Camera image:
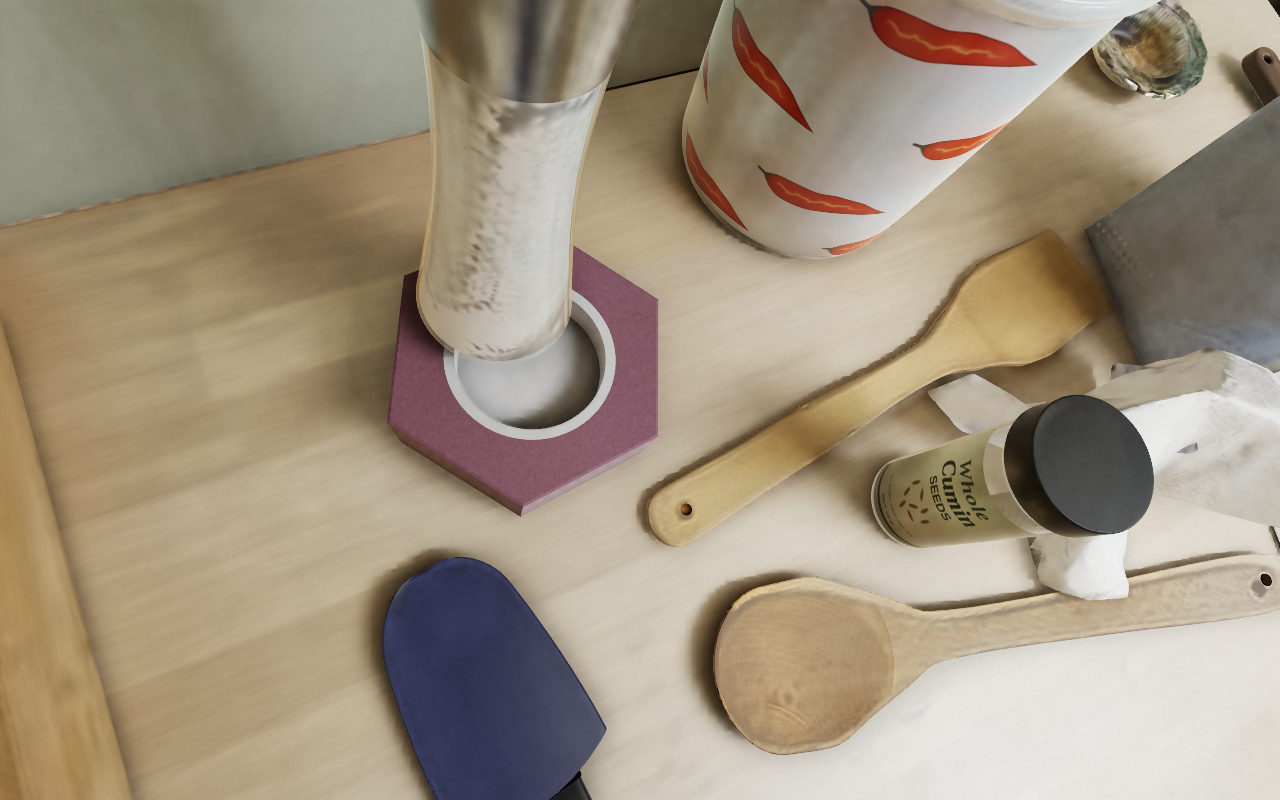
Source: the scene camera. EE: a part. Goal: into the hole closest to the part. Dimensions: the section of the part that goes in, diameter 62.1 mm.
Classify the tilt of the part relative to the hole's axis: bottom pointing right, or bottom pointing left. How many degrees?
3° left
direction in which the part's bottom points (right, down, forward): [-0.24, 0.36, 0.90]
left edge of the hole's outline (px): (453, 351)
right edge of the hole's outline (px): (606, 360)
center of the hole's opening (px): (531, 356)
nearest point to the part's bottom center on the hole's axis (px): (532, 347)
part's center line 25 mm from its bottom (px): (499, 263)
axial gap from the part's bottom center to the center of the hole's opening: 10.3 mm
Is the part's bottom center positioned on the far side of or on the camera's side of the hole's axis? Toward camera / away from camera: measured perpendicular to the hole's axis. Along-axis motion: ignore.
far side
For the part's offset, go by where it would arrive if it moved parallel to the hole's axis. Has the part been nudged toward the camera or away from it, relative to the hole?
Away from it
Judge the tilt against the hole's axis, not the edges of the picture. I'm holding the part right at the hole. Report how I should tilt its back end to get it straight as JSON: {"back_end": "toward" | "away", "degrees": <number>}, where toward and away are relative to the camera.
{"back_end": "toward", "degrees": 6}
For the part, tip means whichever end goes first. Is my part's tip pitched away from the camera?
No.
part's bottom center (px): (495, 296)
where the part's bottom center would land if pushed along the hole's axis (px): (496, 306)
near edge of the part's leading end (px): (492, 366)
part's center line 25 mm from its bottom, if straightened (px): (495, 269)
